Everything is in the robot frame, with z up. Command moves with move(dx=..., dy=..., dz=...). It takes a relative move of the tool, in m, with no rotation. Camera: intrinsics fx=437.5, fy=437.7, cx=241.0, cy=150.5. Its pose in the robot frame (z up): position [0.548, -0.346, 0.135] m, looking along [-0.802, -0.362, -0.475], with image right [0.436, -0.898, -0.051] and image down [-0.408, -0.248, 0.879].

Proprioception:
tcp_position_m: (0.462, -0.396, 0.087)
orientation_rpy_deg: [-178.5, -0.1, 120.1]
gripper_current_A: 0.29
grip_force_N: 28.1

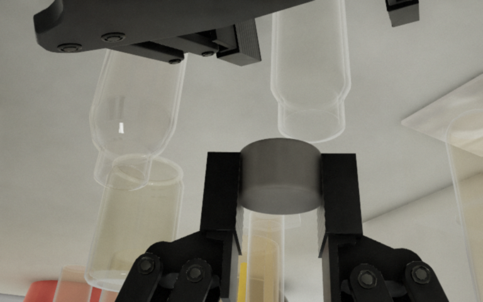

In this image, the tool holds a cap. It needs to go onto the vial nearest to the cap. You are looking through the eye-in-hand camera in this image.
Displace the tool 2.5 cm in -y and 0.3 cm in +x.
move(dx=0.003, dy=-0.025, dz=0.000)
